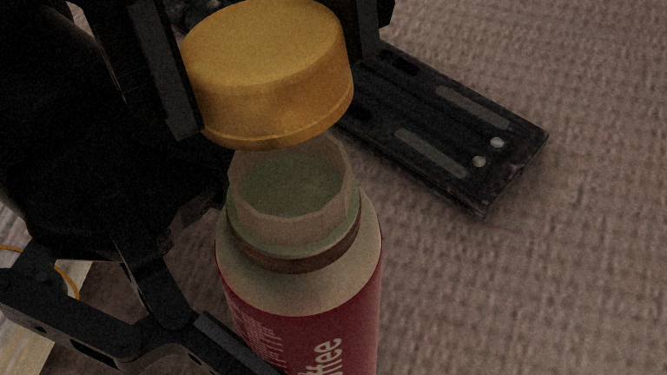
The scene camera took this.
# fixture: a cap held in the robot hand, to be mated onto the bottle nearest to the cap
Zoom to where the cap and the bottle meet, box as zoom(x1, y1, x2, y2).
zoom(130, 0, 440, 310)
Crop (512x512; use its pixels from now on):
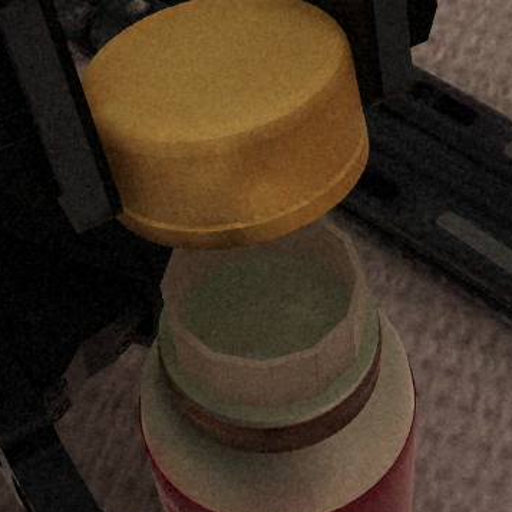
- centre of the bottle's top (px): (263,281)
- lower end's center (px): (237,163)
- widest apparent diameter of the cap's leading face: 267 px
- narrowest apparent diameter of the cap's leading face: 155 px
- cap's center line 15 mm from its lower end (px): (215,78)
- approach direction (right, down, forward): [0.02, 0.55, 0.83]
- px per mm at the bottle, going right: 6.0
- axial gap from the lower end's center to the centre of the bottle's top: 27.2 mm
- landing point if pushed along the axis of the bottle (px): (250,268)
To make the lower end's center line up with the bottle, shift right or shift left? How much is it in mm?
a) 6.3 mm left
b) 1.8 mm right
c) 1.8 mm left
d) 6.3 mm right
b
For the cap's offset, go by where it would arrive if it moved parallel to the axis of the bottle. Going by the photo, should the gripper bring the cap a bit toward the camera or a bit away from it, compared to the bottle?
A bit toward the camera, 2.8 mm.
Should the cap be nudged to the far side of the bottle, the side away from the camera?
No
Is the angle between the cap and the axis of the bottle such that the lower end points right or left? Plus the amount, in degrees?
right, 6°
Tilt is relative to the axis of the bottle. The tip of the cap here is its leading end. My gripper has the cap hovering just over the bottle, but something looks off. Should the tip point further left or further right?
Further left.
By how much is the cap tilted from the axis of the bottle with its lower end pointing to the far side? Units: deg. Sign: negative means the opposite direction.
-14
